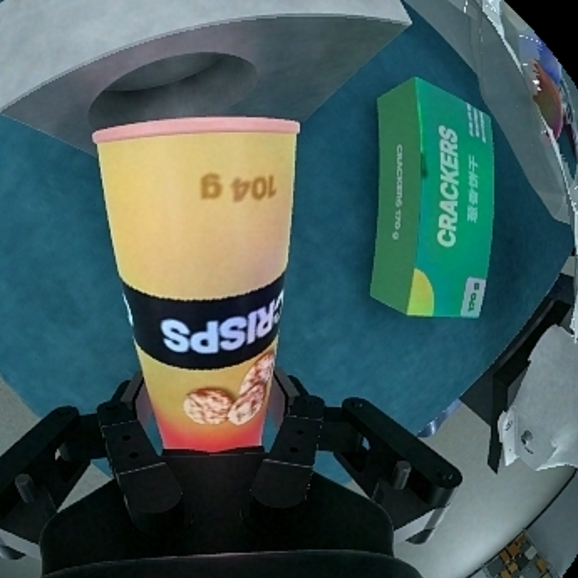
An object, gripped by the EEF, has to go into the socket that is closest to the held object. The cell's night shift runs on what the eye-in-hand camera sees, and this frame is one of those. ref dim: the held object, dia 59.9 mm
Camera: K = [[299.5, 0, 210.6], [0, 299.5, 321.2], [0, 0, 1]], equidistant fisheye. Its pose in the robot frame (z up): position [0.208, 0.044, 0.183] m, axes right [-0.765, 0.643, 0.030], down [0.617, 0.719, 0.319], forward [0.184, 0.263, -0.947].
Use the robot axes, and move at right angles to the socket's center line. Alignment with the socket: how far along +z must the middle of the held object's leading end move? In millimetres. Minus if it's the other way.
-20.1
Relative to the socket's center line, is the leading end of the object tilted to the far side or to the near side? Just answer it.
Near side
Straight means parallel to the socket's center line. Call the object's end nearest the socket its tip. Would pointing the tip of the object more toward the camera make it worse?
Yes
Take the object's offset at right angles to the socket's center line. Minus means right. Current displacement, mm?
-4.6 mm
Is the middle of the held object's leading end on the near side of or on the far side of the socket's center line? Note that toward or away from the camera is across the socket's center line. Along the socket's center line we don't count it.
Near side
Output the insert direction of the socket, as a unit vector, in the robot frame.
[-0.42, -0.91, 0.00]
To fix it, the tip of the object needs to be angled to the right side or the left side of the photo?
It needs to be angled to the left side.
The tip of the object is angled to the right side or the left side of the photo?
It is angled to the right side.
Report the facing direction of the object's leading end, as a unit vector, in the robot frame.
[-0.58, -0.75, 0.32]
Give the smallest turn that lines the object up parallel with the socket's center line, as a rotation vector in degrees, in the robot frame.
[17, -8, 13]
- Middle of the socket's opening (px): (174, 100)
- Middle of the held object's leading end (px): (195, 120)
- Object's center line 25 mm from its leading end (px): (199, 198)
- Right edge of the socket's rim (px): (258, 81)
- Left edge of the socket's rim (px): (94, 129)
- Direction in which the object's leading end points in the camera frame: [-0.03, -0.80, -0.60]
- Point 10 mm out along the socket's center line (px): (181, 122)
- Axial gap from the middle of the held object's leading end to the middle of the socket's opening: 17.8 mm
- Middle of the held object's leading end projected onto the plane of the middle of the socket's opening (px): (180, 73)
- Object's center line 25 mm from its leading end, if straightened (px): (218, 197)
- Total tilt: 22°
